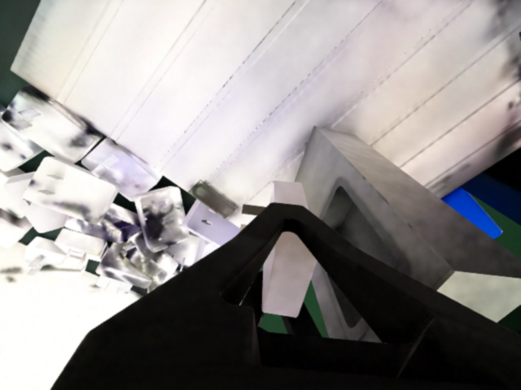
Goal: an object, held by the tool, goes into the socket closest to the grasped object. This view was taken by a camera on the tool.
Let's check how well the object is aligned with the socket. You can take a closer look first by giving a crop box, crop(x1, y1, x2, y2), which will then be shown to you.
crop(190, 100, 430, 340)
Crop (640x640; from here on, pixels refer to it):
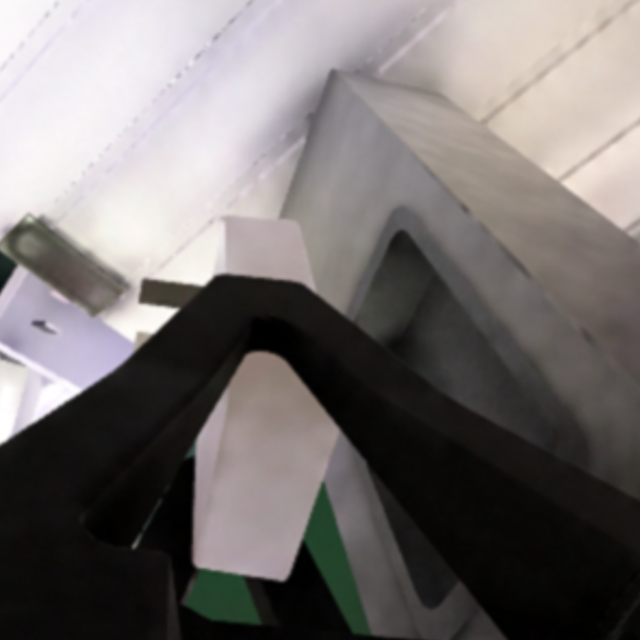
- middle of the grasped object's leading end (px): (292, 379)
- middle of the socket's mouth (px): (411, 397)
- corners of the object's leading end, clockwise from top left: (297, 214), (348, 412), (284, 592), (262, 362)
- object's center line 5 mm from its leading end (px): (264, 376)
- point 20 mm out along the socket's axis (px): (308, 384)
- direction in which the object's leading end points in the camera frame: [0.99, 0.13, 0.03]
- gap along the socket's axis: 23.0 mm
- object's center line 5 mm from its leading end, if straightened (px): (265, 376)
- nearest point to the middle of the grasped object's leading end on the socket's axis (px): (292, 382)

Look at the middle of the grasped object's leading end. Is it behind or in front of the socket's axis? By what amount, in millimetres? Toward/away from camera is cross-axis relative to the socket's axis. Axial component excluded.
behind, 0.1 mm

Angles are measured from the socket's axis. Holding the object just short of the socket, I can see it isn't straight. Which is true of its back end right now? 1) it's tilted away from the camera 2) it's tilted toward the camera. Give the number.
1

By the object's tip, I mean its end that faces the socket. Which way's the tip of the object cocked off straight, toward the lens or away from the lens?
Toward
